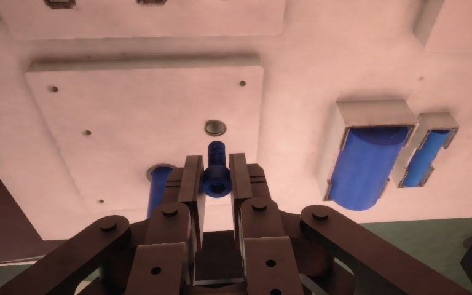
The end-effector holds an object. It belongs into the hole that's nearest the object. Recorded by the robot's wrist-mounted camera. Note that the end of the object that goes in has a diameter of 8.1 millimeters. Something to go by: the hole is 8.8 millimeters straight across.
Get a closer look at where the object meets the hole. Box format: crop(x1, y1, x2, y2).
crop(140, 60, 280, 200)
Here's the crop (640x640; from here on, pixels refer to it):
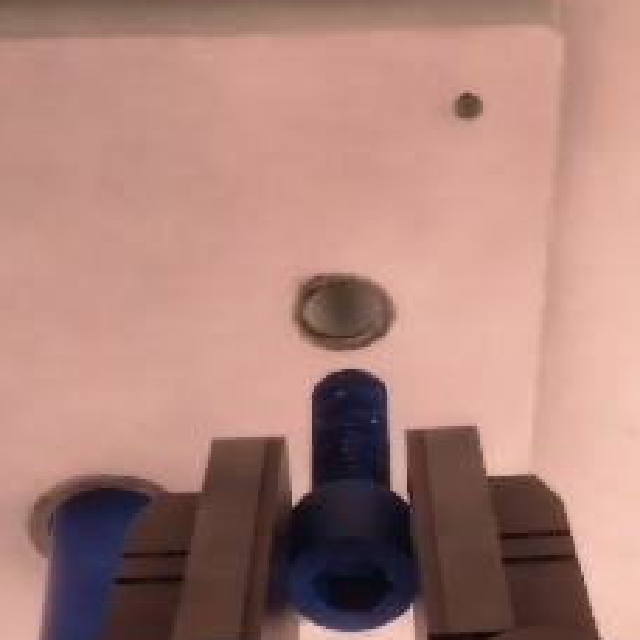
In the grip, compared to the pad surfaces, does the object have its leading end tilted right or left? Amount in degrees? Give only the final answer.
0 degrees
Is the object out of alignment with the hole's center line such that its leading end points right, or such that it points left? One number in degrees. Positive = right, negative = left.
1
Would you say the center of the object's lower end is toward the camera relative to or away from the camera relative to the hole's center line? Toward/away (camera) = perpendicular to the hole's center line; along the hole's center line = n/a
toward
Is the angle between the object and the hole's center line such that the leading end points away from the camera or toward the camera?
away
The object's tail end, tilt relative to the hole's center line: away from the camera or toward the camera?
toward
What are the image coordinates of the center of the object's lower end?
(349, 396)
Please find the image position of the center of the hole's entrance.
(341, 313)
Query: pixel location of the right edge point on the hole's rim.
(378, 311)
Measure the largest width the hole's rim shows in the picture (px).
73 px
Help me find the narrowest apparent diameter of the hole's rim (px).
55 px
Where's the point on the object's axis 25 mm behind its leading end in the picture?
(352, 563)
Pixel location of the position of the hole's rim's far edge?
(342, 340)
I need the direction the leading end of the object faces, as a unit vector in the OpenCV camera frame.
[-0.05, -0.63, 0.78]
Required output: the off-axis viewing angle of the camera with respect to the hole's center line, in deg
43 degrees
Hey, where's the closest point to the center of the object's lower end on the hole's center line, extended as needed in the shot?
(348, 457)
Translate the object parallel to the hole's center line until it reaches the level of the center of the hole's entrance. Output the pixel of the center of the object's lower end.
(342, 252)
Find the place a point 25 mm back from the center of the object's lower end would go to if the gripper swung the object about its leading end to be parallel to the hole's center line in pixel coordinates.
(358, 584)
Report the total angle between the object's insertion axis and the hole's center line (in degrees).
7 degrees
